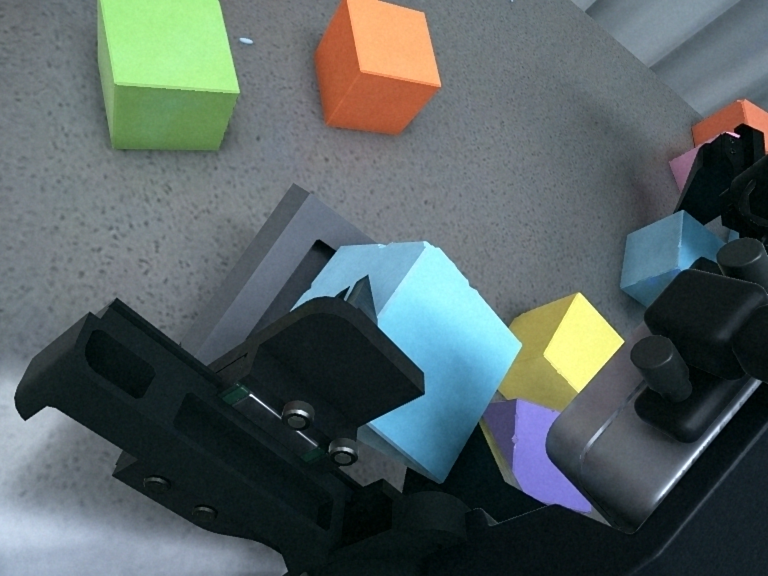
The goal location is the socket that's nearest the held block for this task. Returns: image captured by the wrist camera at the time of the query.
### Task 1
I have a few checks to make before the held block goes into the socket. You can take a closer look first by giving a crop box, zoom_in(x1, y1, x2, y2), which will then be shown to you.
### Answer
zoom_in(40, 146, 470, 576)
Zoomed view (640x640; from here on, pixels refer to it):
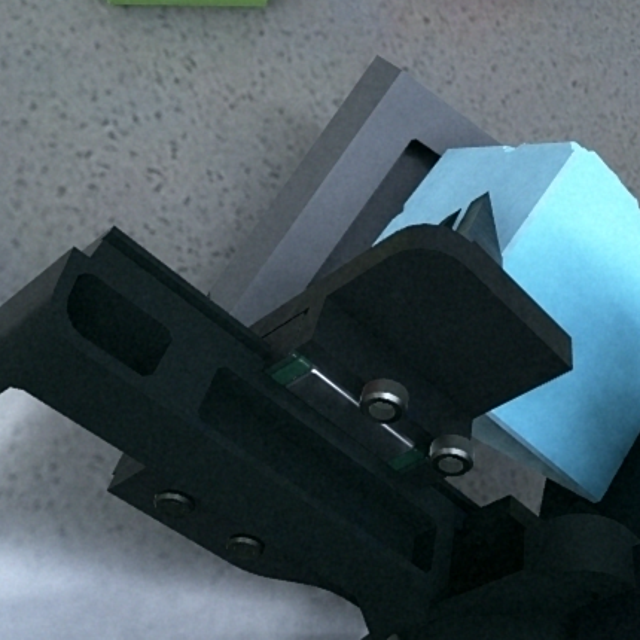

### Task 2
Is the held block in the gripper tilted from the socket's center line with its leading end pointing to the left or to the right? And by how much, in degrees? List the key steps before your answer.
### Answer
Leading end at [455, 290]
50 mm back along its center line: [568, 319]
If it were straight, that would be at [531, 386]
The difference has a component of 42.8 px to the right
At about 4.28 px/mm, that's 42.8 / 4.28 = 10.0 mm
Its tail end leans asin(10.0 / 50) = 12° that way, so its leading end points to the left
Answer: 12° left

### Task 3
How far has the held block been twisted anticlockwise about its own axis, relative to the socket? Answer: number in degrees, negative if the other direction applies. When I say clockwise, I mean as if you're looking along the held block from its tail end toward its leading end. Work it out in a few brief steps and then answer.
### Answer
Across its leading end, its midline runs from [393, 377] to [511, 212]
Matched to the socket, that would run from [407, 386] to [499, 201]
So it's rolled about 11° clockwise
Answer: -11

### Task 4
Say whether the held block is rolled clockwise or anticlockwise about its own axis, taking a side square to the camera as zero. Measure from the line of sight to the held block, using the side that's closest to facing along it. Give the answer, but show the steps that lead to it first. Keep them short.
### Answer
Across its leading end, its midline runs from [393, 377] to [511, 212]
Square to the camera, that would run from [428, 392] to [480, 192]
So it's rolled about 24° clockwise
Answer: clockwise

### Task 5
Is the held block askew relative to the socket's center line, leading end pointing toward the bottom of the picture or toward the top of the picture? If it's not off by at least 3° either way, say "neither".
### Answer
down

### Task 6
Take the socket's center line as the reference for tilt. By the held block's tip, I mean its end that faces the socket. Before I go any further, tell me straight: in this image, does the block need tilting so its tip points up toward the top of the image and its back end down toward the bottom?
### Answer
Yes

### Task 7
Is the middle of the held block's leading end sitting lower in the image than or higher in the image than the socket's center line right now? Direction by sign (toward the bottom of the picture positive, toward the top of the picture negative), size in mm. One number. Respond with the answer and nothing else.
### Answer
-2.3

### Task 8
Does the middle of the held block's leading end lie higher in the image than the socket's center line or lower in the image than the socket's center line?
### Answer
higher
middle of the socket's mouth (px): [431, 275]
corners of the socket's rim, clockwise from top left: [413, 136], [561, 239], [447, 396], [284, 316]
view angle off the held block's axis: 31°
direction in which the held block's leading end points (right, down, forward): [-0.56, -0.04, 0.83]
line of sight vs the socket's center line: 30°
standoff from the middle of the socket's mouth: 16.3 mm
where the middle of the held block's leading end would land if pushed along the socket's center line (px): [436, 267]
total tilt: 19°
